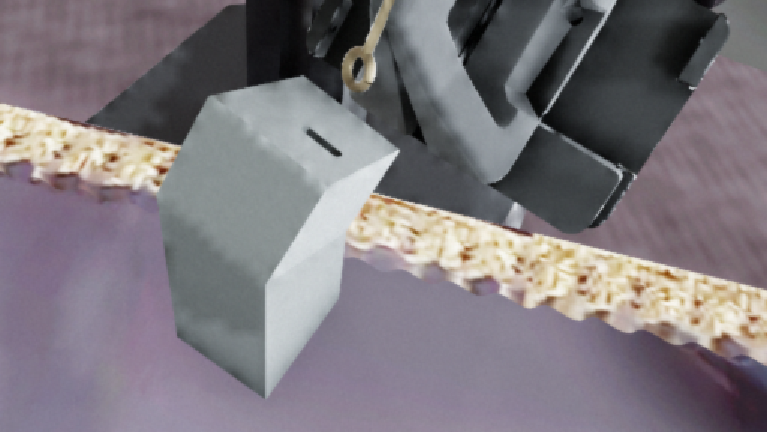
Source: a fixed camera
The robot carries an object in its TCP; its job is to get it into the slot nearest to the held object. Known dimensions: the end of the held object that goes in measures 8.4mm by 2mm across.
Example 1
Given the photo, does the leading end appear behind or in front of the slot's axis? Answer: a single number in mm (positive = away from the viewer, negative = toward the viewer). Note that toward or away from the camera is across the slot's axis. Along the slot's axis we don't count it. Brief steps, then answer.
Leading end at [349, 88], slot at [321, 141]
Gap along the axis ≈ 13.8 mm
Pushed straight in, it lands at [313, 147]
Its miss has a component of 8.8 px toward the viewer
Scale that way ≈ 2.01 px/mm
Offset = 8.8 / 2.01 = 4.4 mm
Answer: -4.4

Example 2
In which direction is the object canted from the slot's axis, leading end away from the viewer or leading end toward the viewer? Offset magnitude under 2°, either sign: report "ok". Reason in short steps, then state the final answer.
Leading end at [349, 88]
10 mm back along its center line: [371, 41]
If it were straight, that would be at [376, 43]
The difference has a component of 1.3 px toward the viewer
At about 1.47 px/mm, that's 1.3 / 1.47 = 0.9 mm
Its tail end leans asin(0.9 / 10) = 5° that way, so its leading end points away from the viewer
Answer: away

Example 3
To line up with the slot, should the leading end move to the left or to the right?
right

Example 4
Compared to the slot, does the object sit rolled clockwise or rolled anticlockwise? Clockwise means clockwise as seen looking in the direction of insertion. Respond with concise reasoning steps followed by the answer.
Across its leading end, its midline runs from [340, 79] to [358, 98]
Matched to the slot, that would run from [335, 79] to [362, 97]
So it's rolled about 25° clockwise
Answer: clockwise

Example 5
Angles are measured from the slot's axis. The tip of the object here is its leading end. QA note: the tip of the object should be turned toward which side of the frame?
Left

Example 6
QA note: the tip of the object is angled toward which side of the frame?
Right

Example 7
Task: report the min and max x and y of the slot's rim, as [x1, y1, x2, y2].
[300, 126, 341, 156]

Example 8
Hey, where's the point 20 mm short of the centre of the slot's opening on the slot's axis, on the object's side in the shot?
[373, 57]

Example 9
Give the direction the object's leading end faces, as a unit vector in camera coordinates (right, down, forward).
[-0.42, 0.76, 0.50]

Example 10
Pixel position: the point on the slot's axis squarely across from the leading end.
[356, 84]
